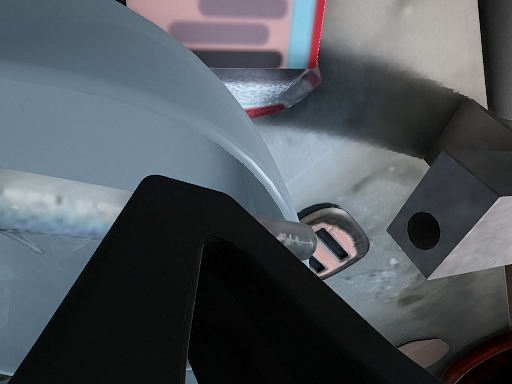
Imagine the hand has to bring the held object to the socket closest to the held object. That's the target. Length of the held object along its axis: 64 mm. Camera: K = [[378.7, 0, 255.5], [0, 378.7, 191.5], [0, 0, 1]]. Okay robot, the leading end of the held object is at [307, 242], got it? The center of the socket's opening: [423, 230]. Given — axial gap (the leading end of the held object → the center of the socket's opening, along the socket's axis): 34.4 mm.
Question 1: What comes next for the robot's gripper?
Tilt the held object's rear end 10° toward the bottom of the picture and 11° to the far side, pivoting on its leading end. Then slide it straight in.
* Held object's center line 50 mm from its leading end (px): [22, 202]
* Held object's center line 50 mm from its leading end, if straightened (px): [14, 273]
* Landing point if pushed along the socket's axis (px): [422, 230]
